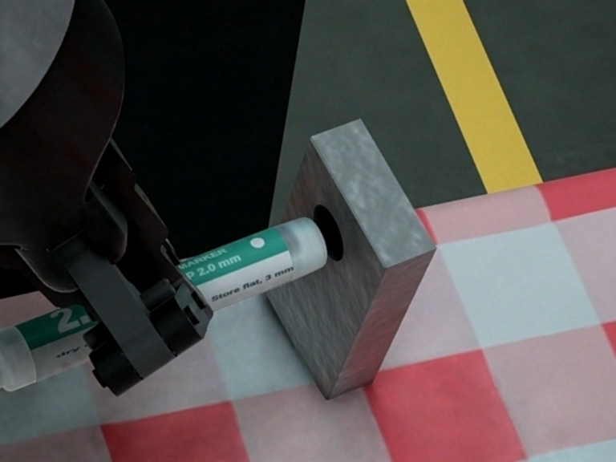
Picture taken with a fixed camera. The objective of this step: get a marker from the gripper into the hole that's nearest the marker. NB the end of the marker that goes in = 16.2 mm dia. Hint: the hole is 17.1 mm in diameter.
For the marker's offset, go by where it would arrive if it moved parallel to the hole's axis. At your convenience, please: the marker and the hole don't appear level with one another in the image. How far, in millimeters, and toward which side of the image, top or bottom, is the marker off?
Toward the bottom, 1 mm
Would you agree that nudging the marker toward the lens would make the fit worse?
No
